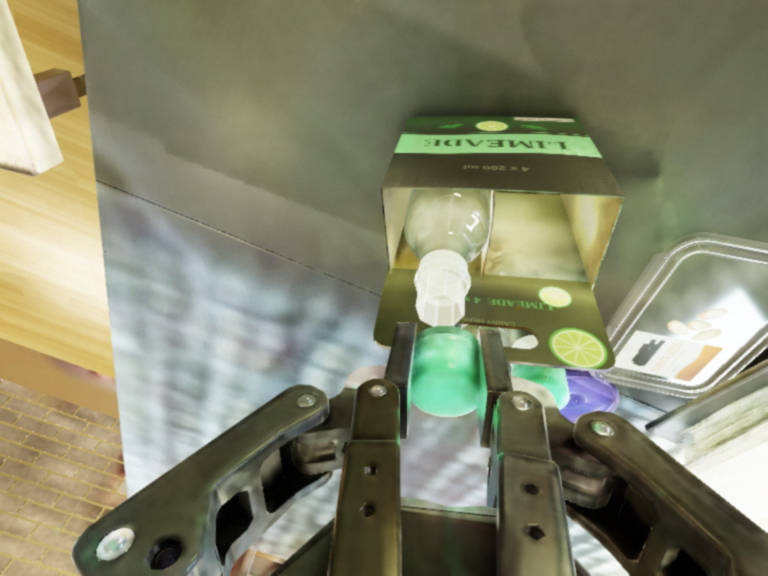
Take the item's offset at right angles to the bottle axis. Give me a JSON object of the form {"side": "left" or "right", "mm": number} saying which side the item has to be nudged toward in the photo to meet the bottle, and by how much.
{"side": "left", "mm": 3.4}
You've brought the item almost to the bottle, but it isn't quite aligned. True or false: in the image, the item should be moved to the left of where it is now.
True
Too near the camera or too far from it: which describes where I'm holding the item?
Too near the camera.
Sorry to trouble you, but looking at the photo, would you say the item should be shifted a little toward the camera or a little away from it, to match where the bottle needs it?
away
